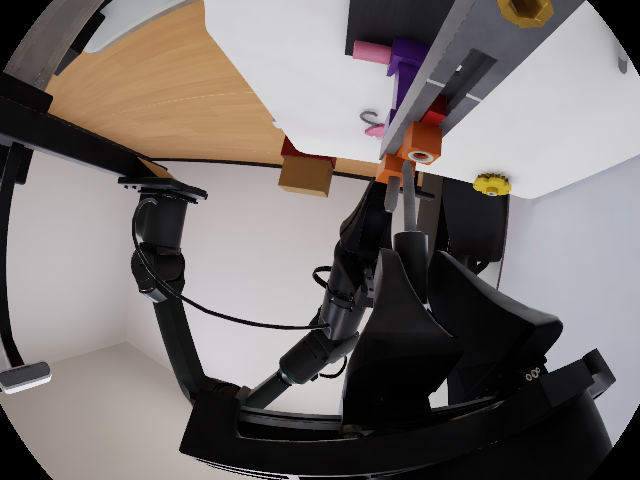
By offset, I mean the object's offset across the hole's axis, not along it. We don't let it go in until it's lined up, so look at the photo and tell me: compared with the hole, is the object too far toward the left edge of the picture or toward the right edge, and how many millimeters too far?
Toward the left edge, 7.7 mm

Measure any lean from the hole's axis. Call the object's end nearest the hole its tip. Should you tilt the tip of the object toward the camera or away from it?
toward

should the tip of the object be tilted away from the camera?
no

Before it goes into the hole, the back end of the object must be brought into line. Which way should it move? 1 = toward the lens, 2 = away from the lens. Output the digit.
2

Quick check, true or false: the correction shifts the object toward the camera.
False

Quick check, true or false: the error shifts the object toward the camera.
True

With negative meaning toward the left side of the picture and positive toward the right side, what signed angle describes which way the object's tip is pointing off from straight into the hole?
-11°
